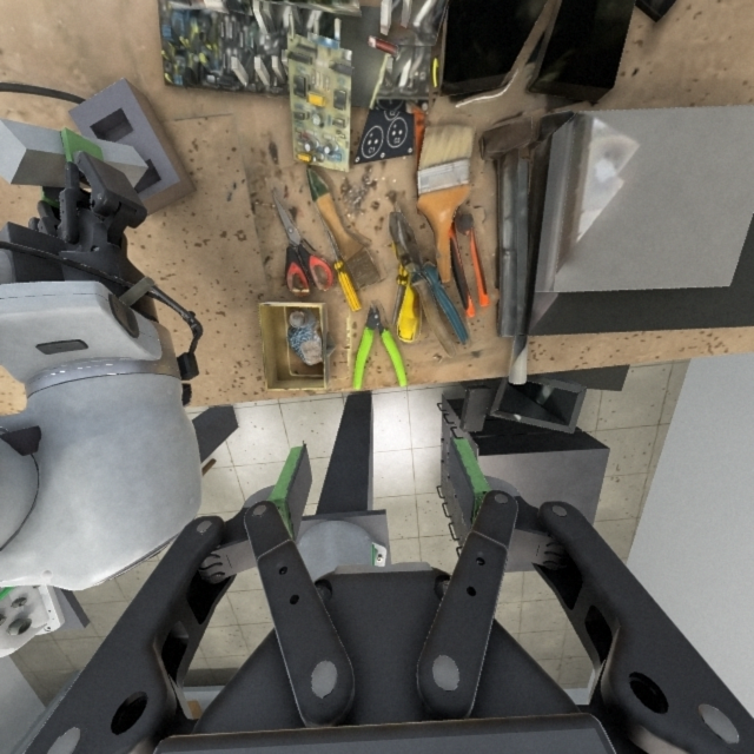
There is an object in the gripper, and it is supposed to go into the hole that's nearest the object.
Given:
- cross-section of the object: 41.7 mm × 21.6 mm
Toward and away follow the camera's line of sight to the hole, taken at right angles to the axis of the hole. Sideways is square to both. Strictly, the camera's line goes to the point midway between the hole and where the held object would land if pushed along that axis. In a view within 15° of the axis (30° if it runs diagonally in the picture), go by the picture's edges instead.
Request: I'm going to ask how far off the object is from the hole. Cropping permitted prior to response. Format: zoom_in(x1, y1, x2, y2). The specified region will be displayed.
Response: zoom_in(0, 0, 250, 250)
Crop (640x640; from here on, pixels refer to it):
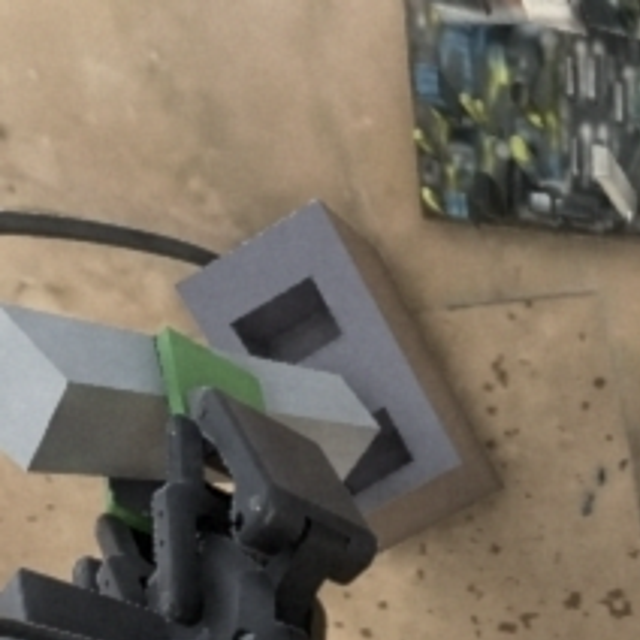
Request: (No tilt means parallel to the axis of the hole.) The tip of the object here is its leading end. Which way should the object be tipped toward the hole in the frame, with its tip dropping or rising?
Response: dropping
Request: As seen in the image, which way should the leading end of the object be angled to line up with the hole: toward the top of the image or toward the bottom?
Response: bottom
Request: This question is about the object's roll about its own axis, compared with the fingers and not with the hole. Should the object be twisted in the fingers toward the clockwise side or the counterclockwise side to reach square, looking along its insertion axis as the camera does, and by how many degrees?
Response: the clockwise side, 3 degrees
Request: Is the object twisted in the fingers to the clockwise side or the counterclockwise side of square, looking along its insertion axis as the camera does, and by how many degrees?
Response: the counterclockwise side, 3 degrees
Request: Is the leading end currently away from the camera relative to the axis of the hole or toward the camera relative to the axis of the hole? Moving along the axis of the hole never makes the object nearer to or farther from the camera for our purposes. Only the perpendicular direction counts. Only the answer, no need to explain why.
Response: away
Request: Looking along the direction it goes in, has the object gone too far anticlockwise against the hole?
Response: Yes
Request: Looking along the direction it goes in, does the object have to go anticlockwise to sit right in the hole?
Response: No
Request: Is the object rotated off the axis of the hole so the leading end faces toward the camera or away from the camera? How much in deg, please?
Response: toward, 1°
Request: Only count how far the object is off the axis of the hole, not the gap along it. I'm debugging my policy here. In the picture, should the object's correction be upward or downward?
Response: Downward
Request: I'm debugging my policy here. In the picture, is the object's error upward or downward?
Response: Upward
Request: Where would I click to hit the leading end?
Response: (336, 436)
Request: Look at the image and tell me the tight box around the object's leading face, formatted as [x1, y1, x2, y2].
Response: [291, 375, 383, 491]
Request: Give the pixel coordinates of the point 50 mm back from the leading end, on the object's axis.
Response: (217, 420)
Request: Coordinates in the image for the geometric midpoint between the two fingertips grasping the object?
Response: (170, 396)
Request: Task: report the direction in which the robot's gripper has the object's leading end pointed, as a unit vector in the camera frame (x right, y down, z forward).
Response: [0.13, -0.53, 0.84]
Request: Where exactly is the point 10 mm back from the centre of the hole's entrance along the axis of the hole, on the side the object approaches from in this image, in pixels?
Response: (342, 447)
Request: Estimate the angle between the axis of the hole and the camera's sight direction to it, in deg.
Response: 39°
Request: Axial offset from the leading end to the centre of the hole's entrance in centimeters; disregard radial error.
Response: 1.11 cm
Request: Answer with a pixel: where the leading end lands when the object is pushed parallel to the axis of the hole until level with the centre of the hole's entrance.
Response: (358, 446)
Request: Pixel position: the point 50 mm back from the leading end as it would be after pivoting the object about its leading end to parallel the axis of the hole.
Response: (218, 376)
